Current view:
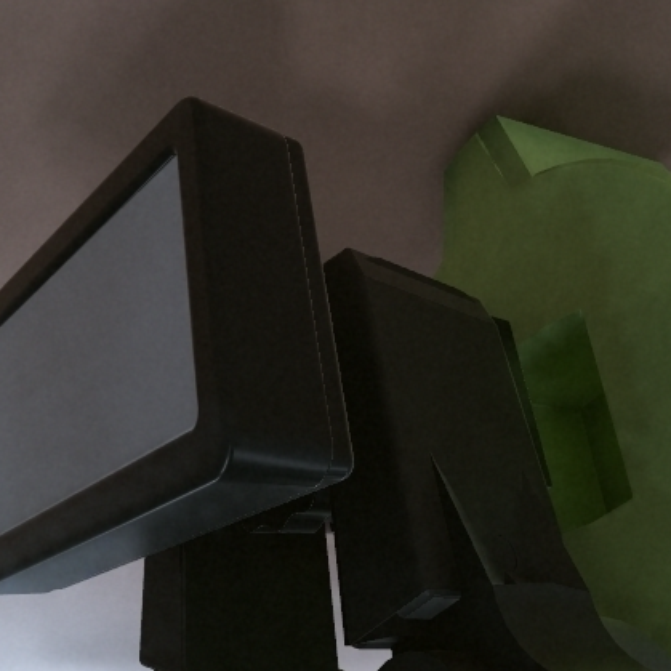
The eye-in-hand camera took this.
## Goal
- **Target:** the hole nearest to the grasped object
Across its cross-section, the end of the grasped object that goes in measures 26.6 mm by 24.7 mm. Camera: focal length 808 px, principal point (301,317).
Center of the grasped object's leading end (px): (452,431)
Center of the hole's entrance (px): (531,438)
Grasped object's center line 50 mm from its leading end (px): (139,385)
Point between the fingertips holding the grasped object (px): (310,342)
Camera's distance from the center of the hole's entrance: 11.6 cm
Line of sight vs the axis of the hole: 50°
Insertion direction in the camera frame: [0.91, 0.14, 0.40]
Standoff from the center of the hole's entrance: 0.77 cm
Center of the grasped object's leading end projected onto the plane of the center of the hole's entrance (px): (497,435)
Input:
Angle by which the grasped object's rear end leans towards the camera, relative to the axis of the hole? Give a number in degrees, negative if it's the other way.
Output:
+16
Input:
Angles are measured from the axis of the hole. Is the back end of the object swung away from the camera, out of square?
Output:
No
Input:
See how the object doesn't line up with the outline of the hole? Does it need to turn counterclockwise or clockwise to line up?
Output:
counterclockwise
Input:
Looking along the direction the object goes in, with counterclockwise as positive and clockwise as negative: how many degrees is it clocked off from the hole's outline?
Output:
-2°
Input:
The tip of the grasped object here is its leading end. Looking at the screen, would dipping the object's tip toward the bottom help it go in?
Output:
No
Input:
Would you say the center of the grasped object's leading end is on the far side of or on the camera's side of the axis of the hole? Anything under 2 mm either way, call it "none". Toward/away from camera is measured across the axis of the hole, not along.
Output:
Far side
